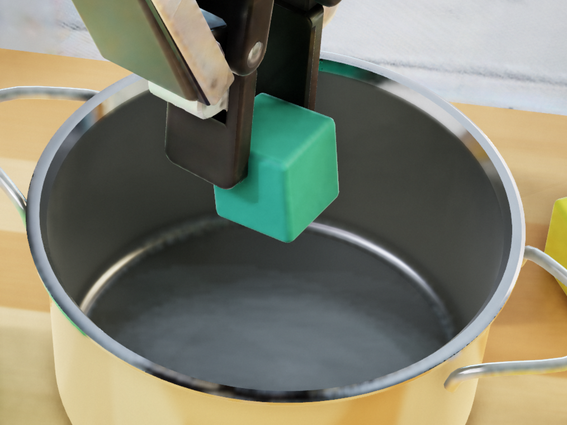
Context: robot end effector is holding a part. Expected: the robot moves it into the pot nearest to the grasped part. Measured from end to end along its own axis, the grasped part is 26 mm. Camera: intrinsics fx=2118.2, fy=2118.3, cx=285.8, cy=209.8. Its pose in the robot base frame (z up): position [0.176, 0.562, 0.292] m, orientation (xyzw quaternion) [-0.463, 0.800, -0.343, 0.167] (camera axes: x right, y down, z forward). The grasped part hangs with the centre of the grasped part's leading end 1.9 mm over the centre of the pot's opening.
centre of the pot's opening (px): (276, 208)
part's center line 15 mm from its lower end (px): (274, 161)
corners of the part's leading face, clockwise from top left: (214, 216), (267, 167), (341, 196), (289, 247)
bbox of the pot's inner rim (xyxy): [40, 54, 510, 389]
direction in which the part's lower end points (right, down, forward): [0.06, 0.77, 0.64]
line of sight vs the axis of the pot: 45 deg
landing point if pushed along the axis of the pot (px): (277, 211)
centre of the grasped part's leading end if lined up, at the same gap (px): (277, 203)
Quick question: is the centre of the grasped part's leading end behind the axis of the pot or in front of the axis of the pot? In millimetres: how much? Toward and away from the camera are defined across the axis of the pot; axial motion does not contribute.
in front, 1.1 mm
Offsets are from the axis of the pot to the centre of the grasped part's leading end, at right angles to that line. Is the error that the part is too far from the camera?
No
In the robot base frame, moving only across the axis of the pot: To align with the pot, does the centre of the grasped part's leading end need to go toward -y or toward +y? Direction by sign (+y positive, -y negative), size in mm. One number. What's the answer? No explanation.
-0.3
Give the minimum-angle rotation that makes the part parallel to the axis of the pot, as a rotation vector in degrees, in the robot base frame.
[3, -8, 0]
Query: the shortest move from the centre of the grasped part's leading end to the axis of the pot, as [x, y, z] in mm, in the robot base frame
[1.1, -0.3, 0.0]
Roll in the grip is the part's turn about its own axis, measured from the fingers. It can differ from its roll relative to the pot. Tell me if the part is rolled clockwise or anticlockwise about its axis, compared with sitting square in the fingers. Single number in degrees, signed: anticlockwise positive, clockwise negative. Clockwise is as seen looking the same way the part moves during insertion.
0
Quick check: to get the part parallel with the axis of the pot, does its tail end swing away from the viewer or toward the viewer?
toward
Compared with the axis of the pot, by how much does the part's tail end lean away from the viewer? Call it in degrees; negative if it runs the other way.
5
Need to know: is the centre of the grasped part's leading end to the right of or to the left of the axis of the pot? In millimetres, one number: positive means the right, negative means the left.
0.3
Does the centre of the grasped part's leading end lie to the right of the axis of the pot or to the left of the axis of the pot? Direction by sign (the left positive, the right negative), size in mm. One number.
-0.3
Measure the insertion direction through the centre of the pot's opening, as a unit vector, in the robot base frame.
[0.00, 0.00, -1.00]
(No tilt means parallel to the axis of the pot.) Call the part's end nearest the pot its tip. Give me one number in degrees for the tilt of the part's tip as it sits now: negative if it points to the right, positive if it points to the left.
-7°
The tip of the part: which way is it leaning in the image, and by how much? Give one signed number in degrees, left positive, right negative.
-7°
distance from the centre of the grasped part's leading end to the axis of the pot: 1.1 mm
